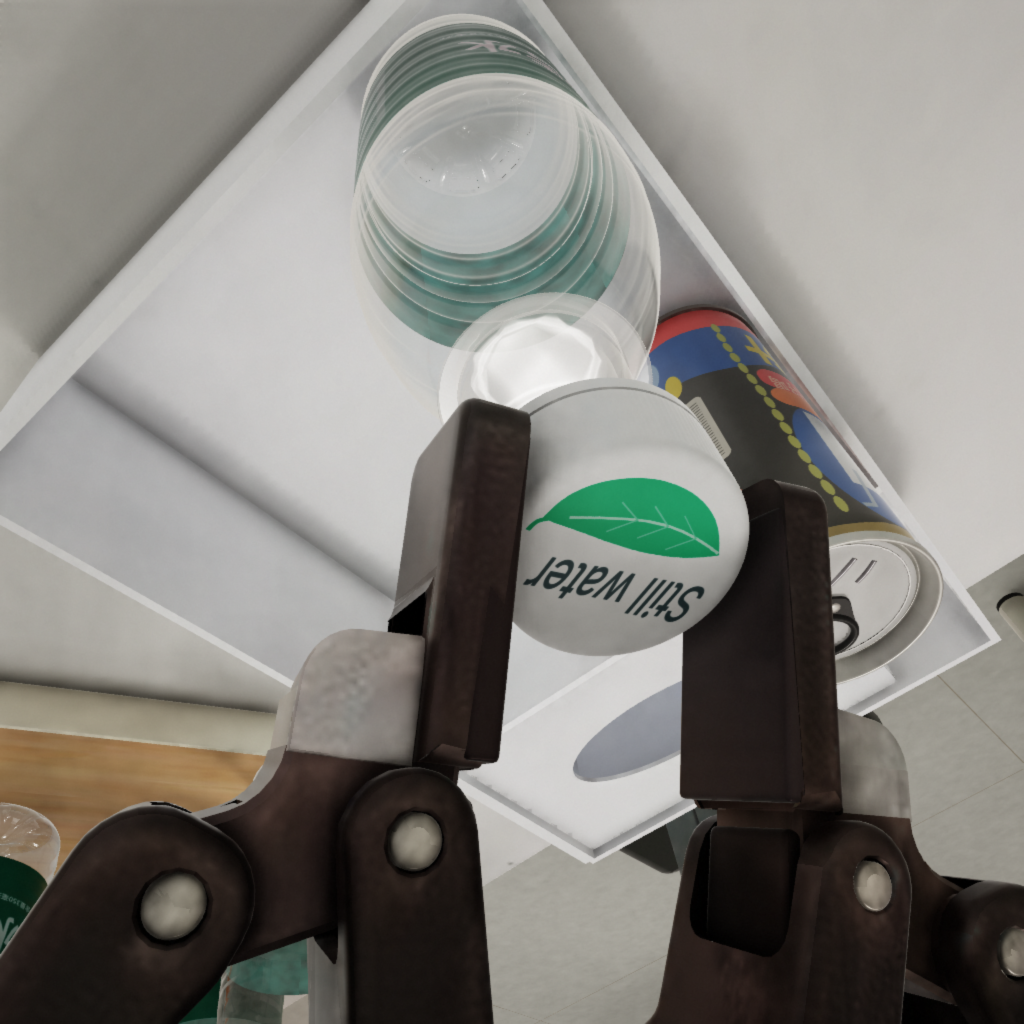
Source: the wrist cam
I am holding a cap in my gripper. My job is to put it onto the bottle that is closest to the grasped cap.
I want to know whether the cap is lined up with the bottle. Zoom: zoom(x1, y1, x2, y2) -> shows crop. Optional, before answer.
zoom(390, 310, 780, 700)
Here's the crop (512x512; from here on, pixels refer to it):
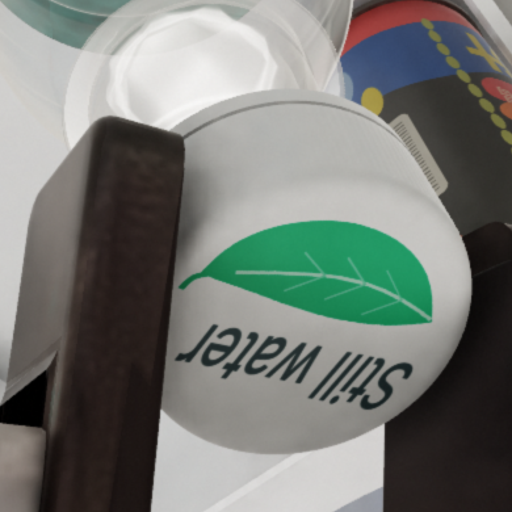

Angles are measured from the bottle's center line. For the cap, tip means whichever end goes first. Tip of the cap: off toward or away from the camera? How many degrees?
Away, 4°

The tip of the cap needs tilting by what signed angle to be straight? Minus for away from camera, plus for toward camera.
+4°

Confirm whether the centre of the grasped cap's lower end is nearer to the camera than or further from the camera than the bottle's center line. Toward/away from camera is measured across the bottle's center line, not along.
further

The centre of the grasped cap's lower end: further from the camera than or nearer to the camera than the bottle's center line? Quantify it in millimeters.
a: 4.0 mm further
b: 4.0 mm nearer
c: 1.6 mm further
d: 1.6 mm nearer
a
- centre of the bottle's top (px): (230, 198)
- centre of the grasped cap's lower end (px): (266, 236)
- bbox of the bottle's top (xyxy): [105, 86, 354, 296]
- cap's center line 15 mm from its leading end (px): (305, 323)
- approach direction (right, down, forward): [-0.12, -0.61, 0.78]
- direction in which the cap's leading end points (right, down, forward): [-0.15, -0.54, 0.83]
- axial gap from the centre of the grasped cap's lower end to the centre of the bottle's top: 2.6 mm
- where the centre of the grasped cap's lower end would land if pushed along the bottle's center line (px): (261, 221)
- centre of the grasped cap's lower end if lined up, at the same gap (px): (234, 213)
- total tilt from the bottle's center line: 5°
